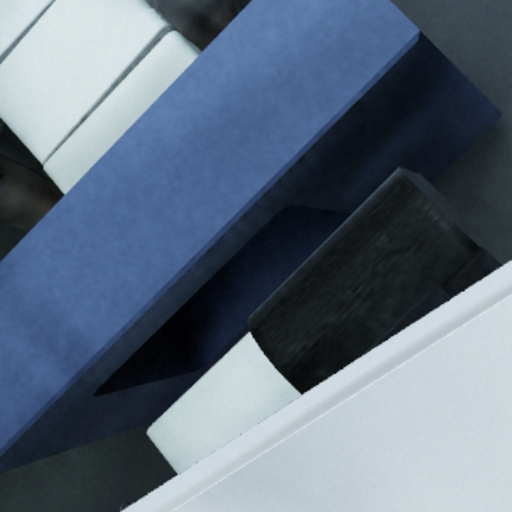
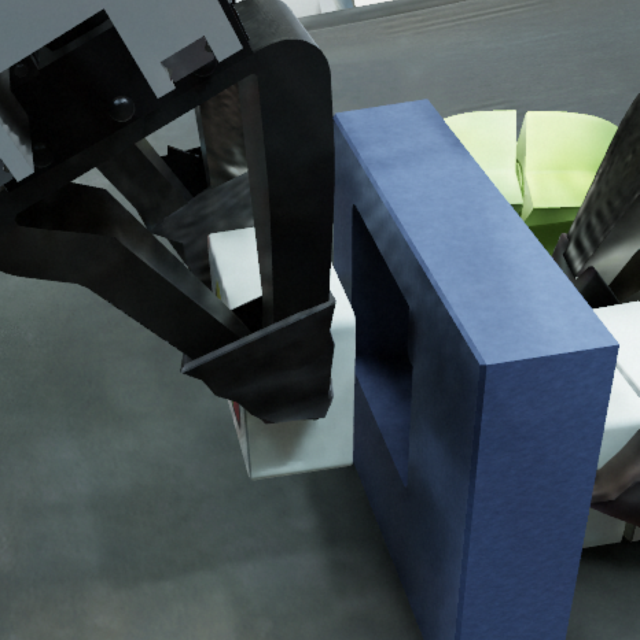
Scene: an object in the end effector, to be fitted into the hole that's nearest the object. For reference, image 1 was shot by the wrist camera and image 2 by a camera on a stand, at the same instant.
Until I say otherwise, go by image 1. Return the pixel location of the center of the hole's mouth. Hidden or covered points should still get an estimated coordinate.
(237, 297)

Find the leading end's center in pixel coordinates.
(271, 342)

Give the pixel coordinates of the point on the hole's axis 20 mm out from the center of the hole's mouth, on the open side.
(315, 390)

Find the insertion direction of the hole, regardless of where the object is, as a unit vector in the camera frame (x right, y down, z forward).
[-0.65, -0.71, 0.27]

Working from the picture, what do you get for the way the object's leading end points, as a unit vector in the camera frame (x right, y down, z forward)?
[-0.64, -0.71, 0.29]

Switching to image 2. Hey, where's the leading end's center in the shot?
(331, 340)

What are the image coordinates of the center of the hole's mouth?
(379, 343)

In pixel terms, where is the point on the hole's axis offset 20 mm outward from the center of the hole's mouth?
(281, 358)

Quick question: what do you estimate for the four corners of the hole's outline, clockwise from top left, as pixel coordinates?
(352, 199), (415, 314), (407, 492), (351, 365)

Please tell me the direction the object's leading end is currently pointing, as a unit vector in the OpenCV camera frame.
[0.99, -0.14, 0.00]

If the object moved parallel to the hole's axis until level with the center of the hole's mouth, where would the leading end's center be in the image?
(380, 332)

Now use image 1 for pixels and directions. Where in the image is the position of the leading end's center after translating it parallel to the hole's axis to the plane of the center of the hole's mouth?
(232, 296)

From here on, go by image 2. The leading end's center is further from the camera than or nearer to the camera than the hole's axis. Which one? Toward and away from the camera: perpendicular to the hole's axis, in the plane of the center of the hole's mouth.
Nearer

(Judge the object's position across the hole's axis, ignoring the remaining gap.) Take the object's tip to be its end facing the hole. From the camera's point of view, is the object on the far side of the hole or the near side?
The near side

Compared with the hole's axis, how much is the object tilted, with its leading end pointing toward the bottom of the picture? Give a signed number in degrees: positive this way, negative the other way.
1

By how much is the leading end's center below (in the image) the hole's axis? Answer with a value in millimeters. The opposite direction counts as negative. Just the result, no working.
-2.1

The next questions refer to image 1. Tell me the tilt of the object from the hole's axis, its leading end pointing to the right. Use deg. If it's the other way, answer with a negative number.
1
